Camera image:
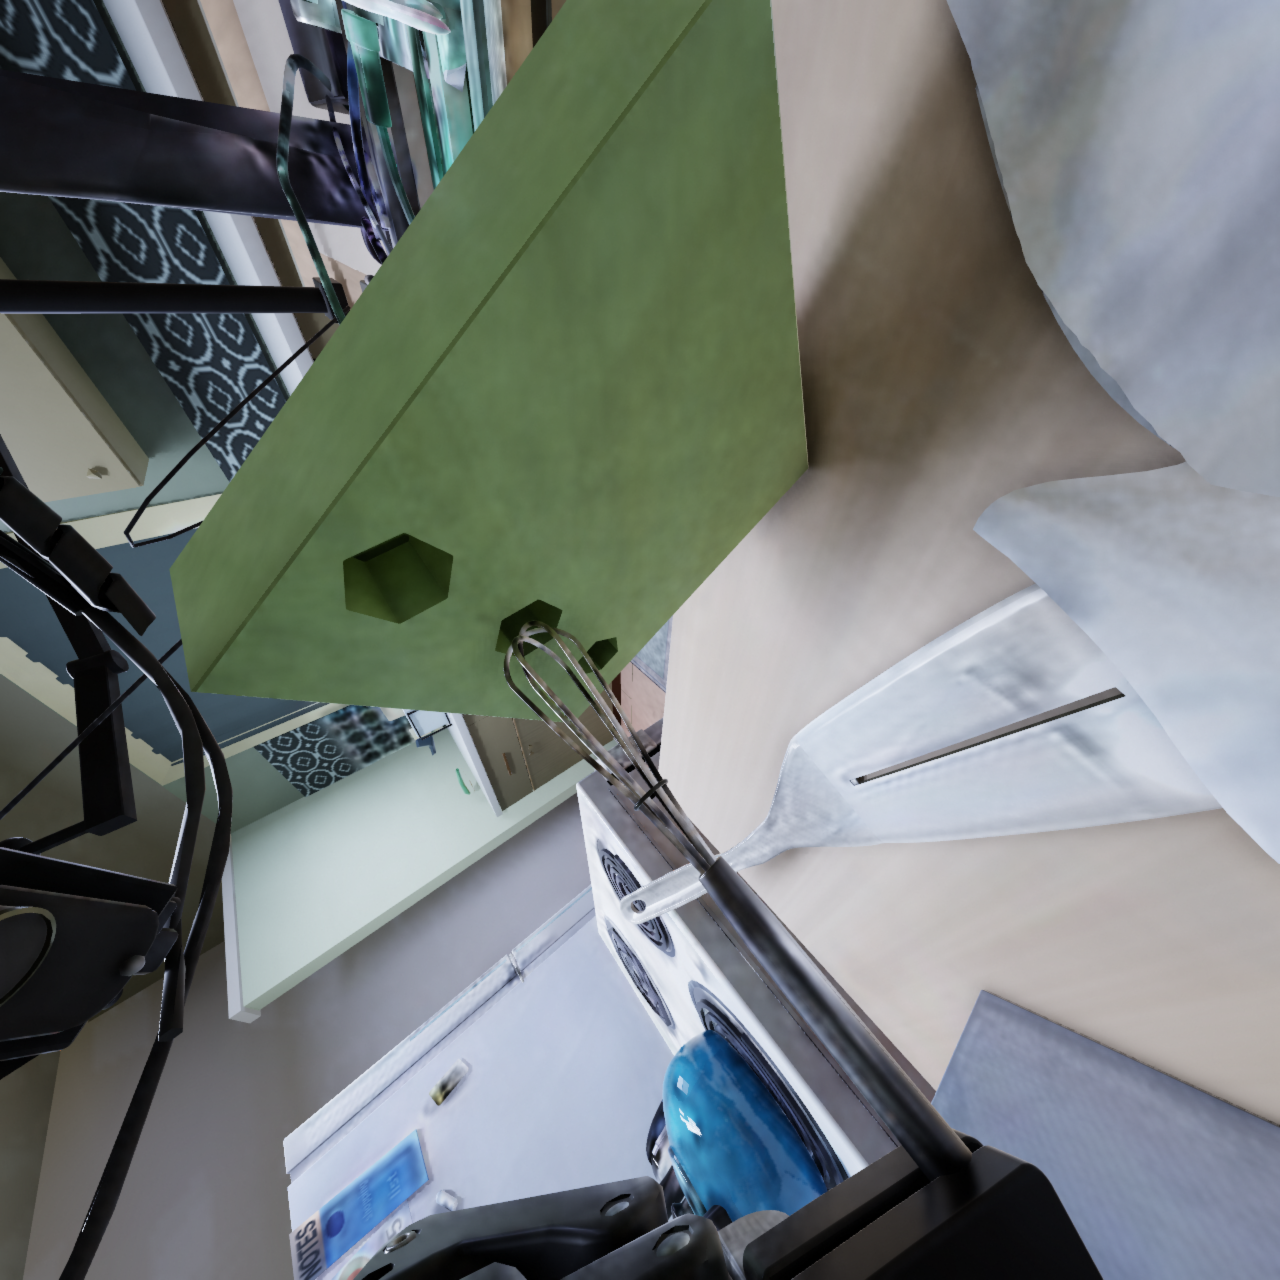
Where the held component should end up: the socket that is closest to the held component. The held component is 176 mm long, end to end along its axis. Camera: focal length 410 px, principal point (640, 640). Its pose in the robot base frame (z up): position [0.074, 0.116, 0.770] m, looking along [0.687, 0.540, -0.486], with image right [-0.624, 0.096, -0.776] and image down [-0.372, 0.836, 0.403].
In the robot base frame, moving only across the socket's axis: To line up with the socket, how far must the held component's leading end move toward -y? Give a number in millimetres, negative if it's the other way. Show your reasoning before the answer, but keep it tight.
Move to the right ≈ 2.2 mm, along [-0.12, -0.32, -0.94]
Move further from the camera ≈ 5.7 mm, along [0.33, 0.88, -0.34]
y: 2.2 × -0.32 + 5.7 × 0.88 = 4.3 mm
Final answer: -4.3

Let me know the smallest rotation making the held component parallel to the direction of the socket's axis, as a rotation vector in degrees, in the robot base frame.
[1, 2, 4]

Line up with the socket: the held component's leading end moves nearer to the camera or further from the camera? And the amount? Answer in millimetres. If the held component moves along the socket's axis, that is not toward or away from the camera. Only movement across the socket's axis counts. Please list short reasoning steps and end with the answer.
Leading end at (520, 632), socket at (529, 629)
Gap along the axis ≈ 3.3 mm
Pushed straight in, it lands at (513, 623)
Its miss has a component of 14.5 px nearer to the camera
Scale that way ≈ 2.55 px/mm
Offset = 14.5 / 2.55 = 5.7 mm
Final answer: further, 5.7 mm

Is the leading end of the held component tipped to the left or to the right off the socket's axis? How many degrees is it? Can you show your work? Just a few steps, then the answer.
Leading end at (520, 632)
50 mm back along its center line: (657, 803)
If it were straight, that would be at (651, 804)
The difference has a component of 5.3 px to the right
At about 5.44 px/mm, that's 5.3 / 5.44 = 1.0 mm
Its tail end leans asin(1.0 / 50) = 1° that way, so its leading end points to the left
Final answer: left, 1 degree

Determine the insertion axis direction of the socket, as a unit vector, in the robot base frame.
[0.93, -0.36, 0.00]

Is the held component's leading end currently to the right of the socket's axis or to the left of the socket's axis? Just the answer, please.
left

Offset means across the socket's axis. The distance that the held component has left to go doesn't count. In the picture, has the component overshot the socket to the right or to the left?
It has overshot to the left.
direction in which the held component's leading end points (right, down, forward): [-0.64, -0.67, 0.38]
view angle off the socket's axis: 52 degrees
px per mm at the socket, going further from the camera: 2.4
